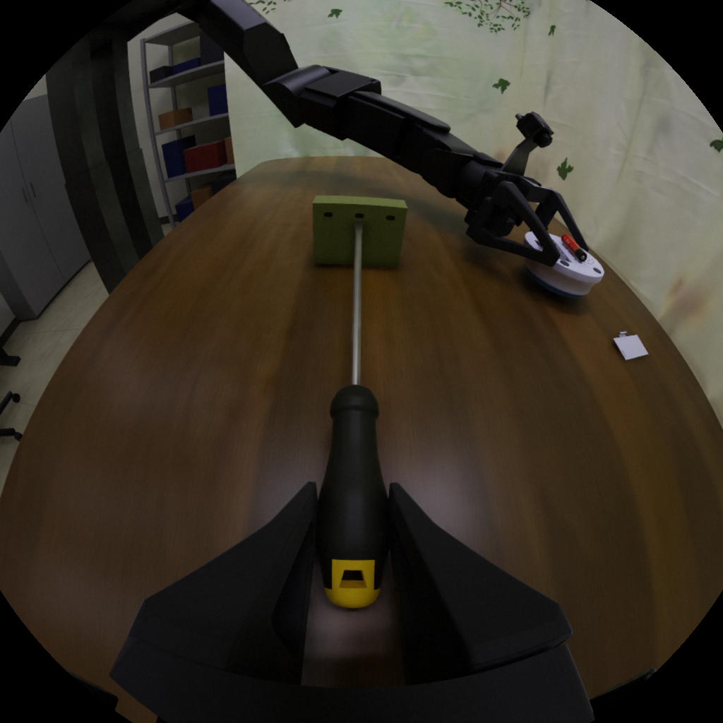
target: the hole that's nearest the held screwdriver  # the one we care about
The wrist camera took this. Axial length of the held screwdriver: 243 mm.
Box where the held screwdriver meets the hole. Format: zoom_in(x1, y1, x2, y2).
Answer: zoom_in(310, 180, 410, 280)
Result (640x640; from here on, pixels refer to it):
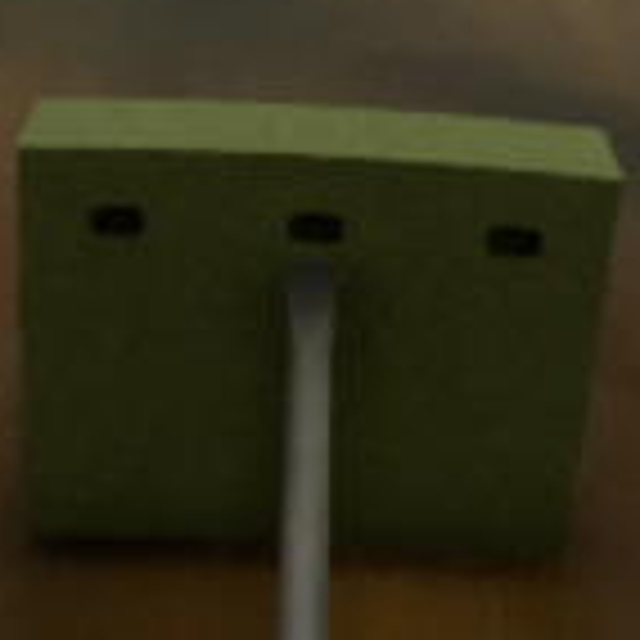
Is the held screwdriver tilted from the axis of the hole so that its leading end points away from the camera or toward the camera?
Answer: Toward
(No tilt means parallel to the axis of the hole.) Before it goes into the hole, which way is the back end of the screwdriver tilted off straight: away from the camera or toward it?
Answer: The back end is tilted 7° away from the camera.
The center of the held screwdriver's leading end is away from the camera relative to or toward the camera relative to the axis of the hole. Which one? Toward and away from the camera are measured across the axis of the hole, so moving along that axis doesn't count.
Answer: Away
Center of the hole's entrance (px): (316, 228)
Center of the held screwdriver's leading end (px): (311, 264)
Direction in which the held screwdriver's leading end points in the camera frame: [0.01, -0.82, 0.57]
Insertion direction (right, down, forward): [0.01, -0.75, 0.66]
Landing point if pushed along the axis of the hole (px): (311, 261)
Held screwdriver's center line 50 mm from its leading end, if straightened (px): (305, 435)
